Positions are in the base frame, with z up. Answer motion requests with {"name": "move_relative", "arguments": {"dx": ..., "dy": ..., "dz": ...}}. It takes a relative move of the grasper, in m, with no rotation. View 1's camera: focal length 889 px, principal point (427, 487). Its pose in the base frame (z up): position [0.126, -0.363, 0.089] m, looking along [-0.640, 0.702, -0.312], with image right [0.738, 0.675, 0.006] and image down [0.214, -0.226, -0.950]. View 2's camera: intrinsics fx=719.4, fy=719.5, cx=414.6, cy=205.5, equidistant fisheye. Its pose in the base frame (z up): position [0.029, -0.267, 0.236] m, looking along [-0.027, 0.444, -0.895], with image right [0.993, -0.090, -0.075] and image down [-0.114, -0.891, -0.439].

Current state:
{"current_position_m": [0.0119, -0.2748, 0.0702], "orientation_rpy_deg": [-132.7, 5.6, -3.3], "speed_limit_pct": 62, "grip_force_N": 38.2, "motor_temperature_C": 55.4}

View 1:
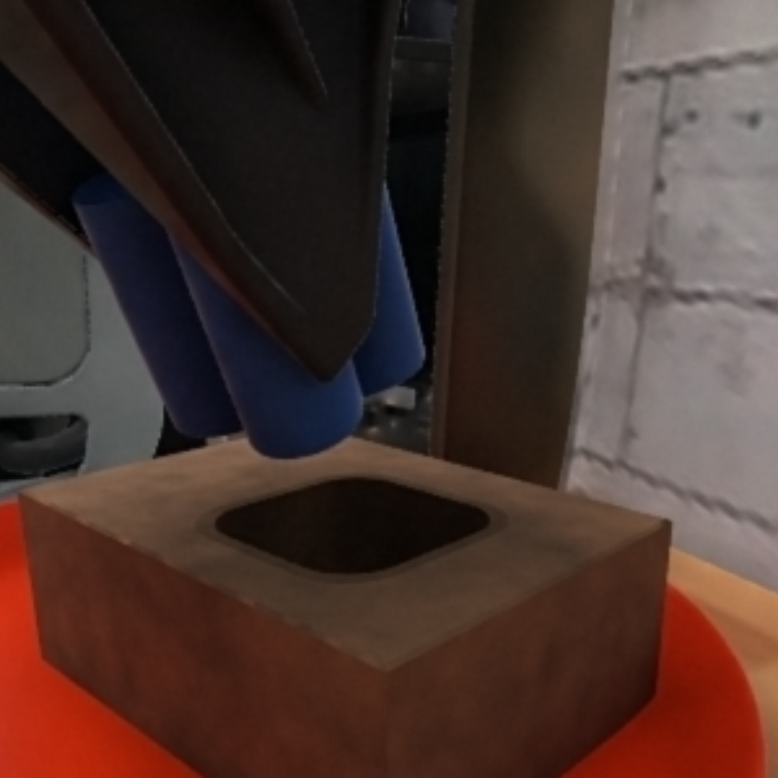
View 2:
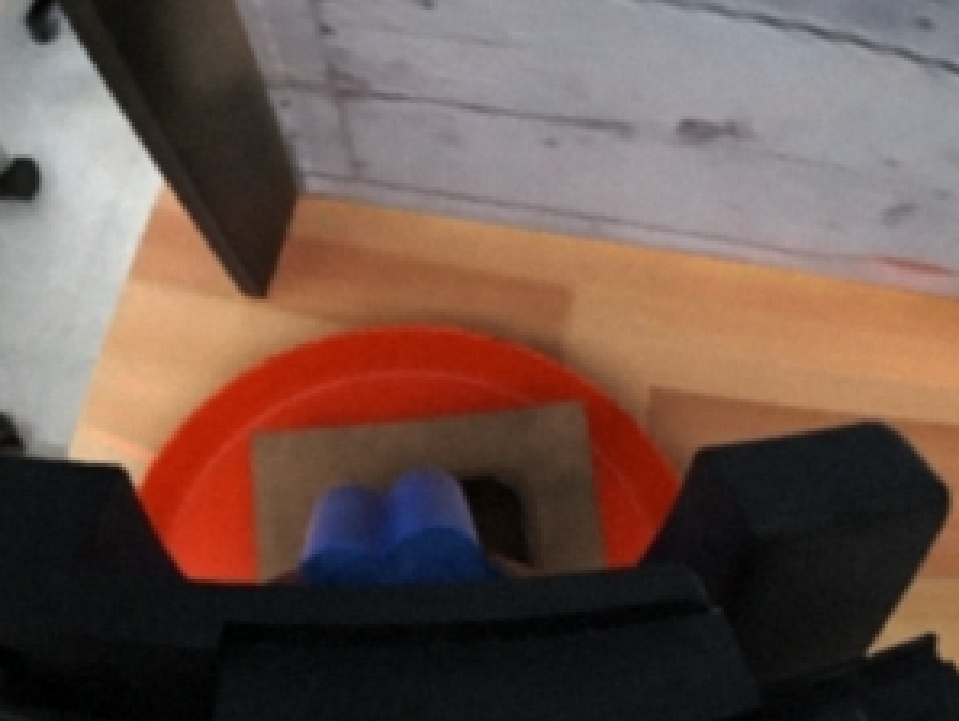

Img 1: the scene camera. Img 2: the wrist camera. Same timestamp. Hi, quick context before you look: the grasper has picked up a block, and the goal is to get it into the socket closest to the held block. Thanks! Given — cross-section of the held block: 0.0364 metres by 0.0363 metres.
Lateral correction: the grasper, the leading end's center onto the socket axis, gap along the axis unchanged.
{"name": "move_relative", "arguments": {"dx": 0.0148, "dy": -0.0021, "dz": 0.0000}}
